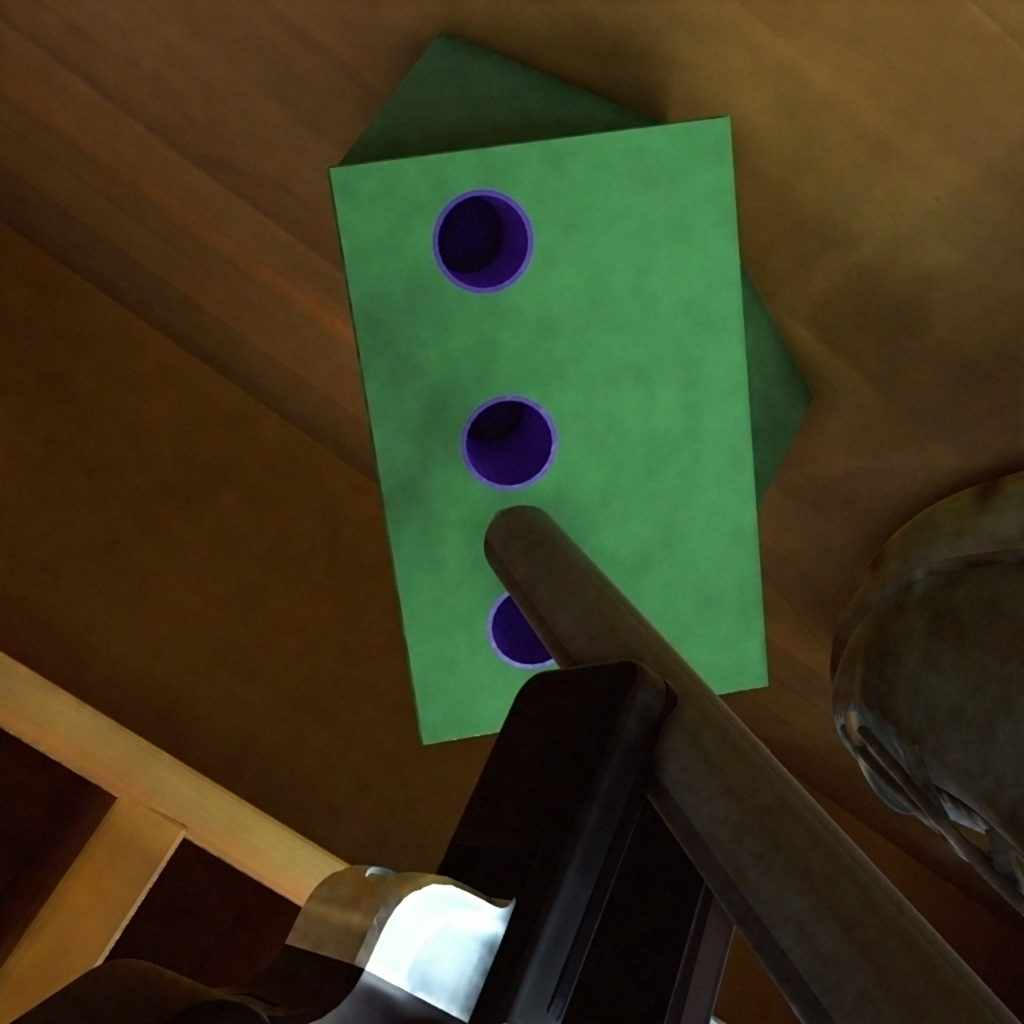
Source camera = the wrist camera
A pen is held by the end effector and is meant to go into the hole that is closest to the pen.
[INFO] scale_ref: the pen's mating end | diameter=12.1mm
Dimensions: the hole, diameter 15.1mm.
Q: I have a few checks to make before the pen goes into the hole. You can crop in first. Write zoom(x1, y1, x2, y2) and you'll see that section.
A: zoom(340, 330, 650, 640)
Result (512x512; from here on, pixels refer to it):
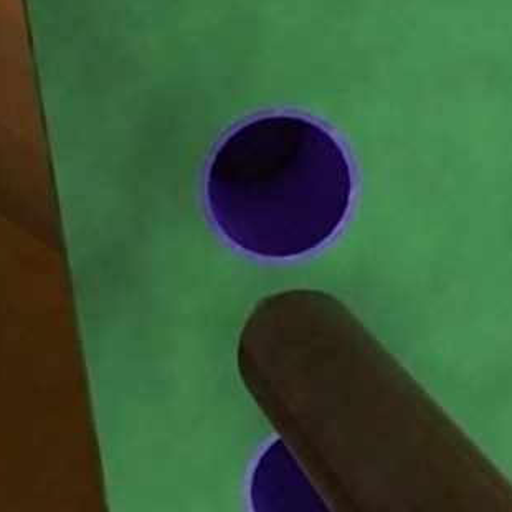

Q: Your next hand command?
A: Tilt the pen's back end 8° to the left and 3° toward the top of the picture, pivoting on its leading end. Move the pen 0.31 cm to the right and 0.89 cm toward the top of the picture. Then push it straight in.

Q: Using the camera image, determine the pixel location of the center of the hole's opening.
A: [279, 187]

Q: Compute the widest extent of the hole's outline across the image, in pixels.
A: 144

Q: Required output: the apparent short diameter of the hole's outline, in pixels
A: 138

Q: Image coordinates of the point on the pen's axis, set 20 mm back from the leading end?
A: [323, 380]

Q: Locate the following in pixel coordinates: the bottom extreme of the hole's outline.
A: [279, 256]

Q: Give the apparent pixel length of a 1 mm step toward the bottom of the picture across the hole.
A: 9.3

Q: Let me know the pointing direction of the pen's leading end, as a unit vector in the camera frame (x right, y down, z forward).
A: [-0.26, -0.31, 0.92]

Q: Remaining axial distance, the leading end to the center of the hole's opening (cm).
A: Can't tell exactly from nearly end-on: about 0.00 to 2.00 cm. A side view would settle it.

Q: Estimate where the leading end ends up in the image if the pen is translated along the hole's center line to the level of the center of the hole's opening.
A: [250, 269]
